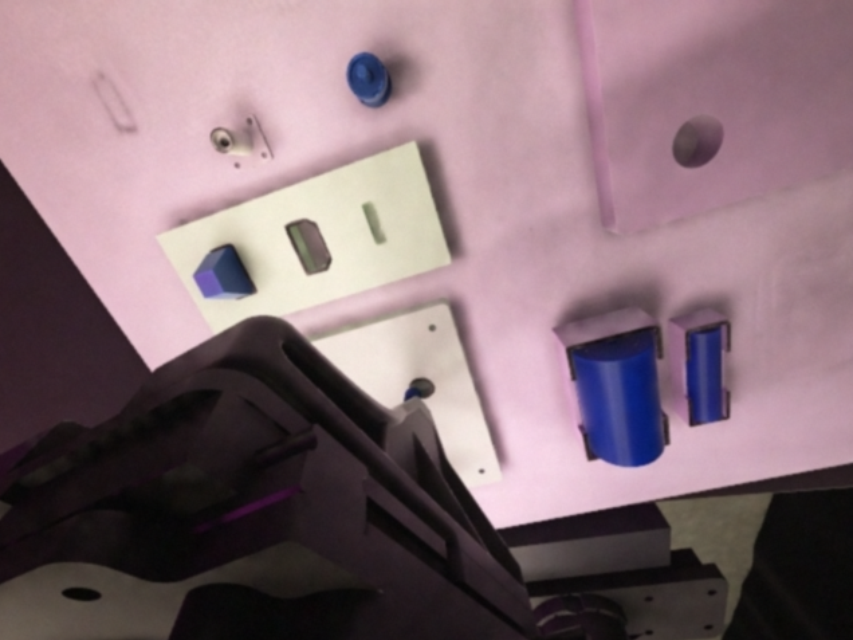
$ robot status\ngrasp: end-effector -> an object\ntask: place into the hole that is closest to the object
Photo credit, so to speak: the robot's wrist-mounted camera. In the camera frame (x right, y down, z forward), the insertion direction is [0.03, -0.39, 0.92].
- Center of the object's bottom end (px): (413, 394)
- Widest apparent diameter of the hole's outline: 18 px
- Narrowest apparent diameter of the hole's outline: 16 px
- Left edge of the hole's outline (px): (412, 387)
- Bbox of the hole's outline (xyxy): [412, 380, 431, 396]
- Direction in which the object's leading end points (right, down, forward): [0.05, -0.34, 0.94]
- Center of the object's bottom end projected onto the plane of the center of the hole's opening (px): (413, 392)
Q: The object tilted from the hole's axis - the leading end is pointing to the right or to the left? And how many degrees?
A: Unclear from this view: somewhere between 20° left and 15° right. I'd look again from closer, or from another side.
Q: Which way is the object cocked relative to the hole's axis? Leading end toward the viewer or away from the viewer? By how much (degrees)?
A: Unclear from this view: somewhere between 18° toward and 16° away. A closer look or another angle would help.
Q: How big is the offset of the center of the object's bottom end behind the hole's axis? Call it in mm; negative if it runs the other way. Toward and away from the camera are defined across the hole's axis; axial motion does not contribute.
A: 2.7
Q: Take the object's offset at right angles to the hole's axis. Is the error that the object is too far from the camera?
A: Yes
